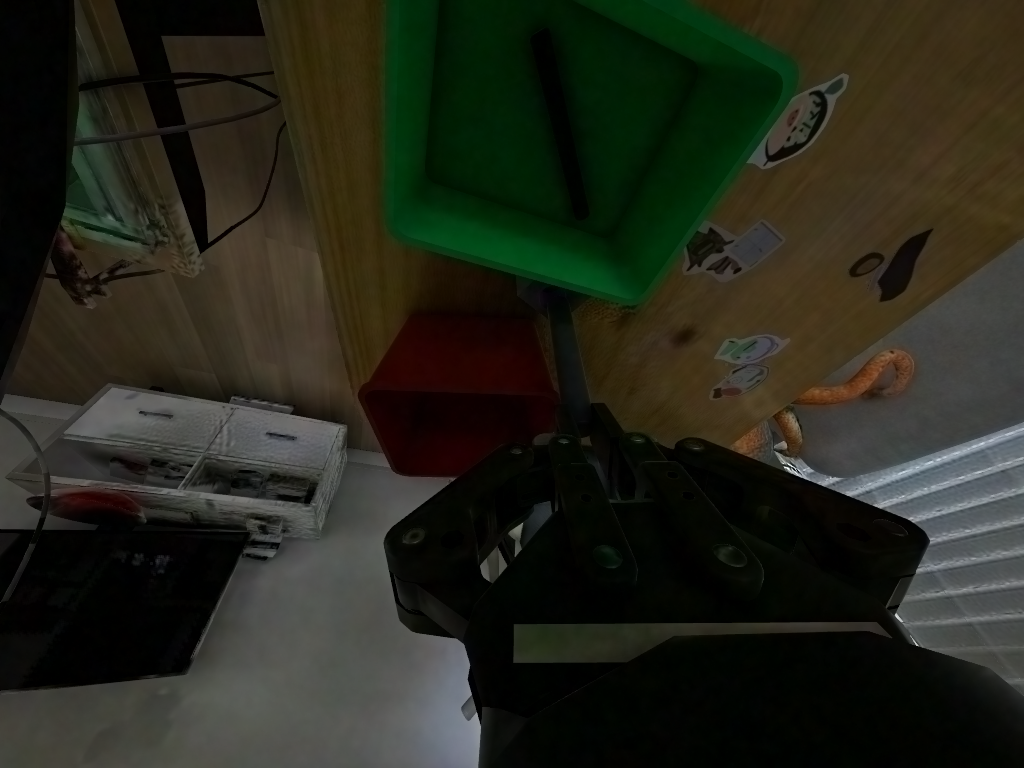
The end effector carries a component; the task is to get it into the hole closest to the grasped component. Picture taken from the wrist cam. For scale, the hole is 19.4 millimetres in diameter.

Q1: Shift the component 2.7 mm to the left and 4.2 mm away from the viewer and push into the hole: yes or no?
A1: No. That move goes the wrong way. Shift the component 2.7 mm to the left and 4.2 mm toward the viewer. Then push it straight in.
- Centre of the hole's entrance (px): (552, 298)
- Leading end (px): (557, 304)
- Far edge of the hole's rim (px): (554, 309)
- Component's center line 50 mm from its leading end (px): (566, 353)
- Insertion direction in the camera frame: [-0.02, -0.75, 0.66]
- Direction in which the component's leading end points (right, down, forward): [-0.02, -0.77, 0.64]
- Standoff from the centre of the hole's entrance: 2.6 mm
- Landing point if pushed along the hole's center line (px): (557, 301)
